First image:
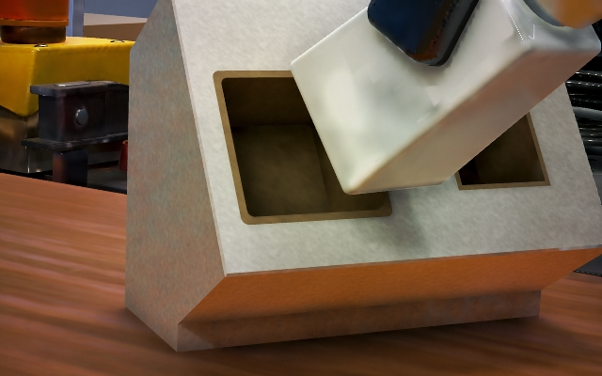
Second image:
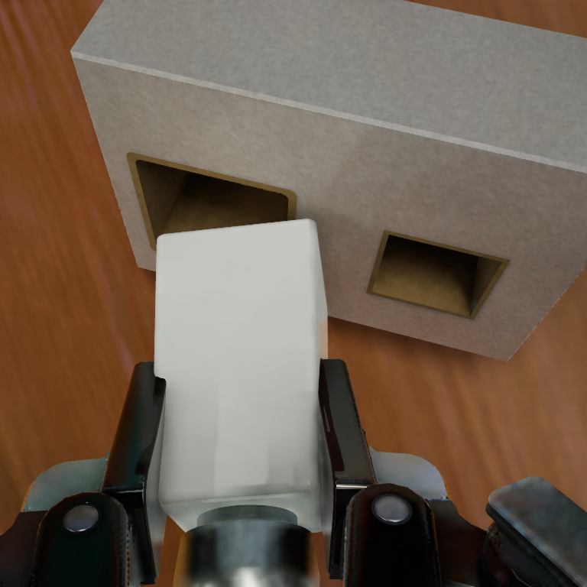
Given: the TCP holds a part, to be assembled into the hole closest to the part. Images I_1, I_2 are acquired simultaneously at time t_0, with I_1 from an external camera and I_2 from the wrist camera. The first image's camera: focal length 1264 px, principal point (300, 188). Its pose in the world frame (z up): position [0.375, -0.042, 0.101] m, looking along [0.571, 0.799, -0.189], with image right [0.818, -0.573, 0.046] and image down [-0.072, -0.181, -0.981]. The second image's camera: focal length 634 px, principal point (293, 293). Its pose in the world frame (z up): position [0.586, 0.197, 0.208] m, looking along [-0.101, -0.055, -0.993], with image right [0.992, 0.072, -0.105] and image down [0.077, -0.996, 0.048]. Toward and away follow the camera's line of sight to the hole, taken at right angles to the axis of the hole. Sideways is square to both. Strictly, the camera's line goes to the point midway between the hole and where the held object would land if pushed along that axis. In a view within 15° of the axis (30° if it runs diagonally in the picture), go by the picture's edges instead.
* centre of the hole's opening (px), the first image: (303, 143)
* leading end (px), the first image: (365, 126)
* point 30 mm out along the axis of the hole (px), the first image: (354, 87)
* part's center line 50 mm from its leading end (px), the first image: (514, 9)
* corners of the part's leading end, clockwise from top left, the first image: (285, 64), (384, 64), (441, 186), (343, 197)
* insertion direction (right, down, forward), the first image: [-0.38, 0.39, 0.84]
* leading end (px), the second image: (248, 272)
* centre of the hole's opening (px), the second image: (215, 224)
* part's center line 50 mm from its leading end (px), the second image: (247, 479)
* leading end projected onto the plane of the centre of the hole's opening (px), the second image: (261, 237)
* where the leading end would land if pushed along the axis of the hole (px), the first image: (347, 145)
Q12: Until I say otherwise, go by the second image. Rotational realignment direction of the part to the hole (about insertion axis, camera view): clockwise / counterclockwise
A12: clockwise
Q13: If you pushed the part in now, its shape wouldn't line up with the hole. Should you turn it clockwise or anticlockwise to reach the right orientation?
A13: Turn it clockwise.
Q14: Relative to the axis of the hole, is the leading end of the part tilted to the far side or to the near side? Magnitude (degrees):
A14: far side, 9°
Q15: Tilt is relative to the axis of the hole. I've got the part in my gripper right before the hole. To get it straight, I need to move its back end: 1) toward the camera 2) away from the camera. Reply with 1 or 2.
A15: 2
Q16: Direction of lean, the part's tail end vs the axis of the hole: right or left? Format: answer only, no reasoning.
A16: right
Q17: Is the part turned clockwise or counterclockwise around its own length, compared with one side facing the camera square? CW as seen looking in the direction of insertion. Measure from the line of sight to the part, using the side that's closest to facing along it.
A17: counterclockwise
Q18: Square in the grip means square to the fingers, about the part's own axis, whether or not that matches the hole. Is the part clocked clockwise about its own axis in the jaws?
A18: no
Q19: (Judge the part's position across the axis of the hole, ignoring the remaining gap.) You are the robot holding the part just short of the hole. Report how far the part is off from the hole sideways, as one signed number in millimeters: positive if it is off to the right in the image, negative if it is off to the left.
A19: +11.6 mm
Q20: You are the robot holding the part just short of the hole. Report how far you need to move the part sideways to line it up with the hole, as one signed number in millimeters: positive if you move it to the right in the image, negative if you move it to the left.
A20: -11.6 mm
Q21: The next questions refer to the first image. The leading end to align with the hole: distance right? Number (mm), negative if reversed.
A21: -8.0
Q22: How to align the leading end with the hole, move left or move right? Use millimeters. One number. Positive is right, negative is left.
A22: -8.0
